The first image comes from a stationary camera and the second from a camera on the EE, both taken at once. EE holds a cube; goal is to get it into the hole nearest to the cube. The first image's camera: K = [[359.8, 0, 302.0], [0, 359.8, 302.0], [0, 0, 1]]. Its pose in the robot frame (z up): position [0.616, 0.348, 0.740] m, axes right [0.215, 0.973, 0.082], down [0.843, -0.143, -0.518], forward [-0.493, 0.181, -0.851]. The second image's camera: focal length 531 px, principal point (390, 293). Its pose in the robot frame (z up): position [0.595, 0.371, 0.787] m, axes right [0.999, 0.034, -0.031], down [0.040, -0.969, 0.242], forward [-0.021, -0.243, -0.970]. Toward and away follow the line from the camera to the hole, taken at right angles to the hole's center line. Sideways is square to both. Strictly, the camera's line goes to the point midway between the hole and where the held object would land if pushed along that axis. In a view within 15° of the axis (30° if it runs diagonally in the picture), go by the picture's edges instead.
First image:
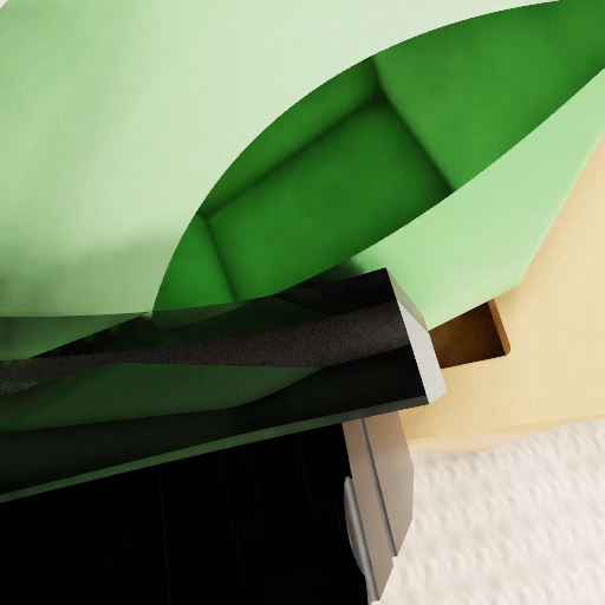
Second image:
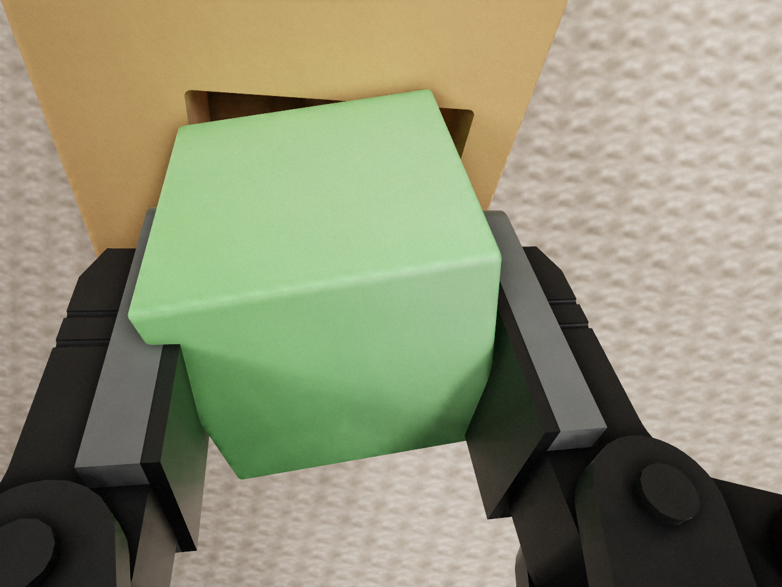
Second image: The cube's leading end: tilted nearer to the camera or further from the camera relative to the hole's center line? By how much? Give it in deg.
4° further
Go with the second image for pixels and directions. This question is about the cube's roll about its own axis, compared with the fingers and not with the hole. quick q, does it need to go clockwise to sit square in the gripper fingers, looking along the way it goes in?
yes
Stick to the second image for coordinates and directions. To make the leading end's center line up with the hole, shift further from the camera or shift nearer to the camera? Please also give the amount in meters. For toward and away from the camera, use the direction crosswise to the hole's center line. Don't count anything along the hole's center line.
0.002 m further
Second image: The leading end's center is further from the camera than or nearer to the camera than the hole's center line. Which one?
nearer
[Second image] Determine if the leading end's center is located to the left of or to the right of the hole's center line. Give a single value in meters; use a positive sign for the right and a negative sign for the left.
0.000
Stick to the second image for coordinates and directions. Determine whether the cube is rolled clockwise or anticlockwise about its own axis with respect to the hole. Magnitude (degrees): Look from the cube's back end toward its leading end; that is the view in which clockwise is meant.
13° anticlockwise
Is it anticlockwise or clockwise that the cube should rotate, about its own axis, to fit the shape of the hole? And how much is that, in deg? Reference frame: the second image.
13° clockwise
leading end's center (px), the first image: (330, 244)
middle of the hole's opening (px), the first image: (322, 255)
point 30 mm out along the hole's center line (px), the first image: (174, 151)
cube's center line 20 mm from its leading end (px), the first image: (265, 174)
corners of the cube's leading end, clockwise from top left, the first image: (205, 217), (382, 91), (521, 285), (274, 408)
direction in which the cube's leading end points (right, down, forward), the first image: [0.40, 0.20, 0.89]
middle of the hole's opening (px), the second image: (328, 211)
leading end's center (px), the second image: (327, 207)
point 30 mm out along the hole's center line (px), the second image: (341, 360)
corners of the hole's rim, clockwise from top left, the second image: (183, 89), (475, 110), (421, 289), (213, 290)
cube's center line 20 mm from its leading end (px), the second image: (335, 294)
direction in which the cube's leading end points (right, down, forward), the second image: [-0.14, -0.71, 0.69]
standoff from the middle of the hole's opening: 0.002 m
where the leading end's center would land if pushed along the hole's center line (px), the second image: (326, 201)
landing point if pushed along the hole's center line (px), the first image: (334, 248)
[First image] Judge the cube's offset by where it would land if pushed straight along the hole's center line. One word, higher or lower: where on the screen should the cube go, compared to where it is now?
lower
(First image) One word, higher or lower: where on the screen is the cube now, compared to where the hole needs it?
higher
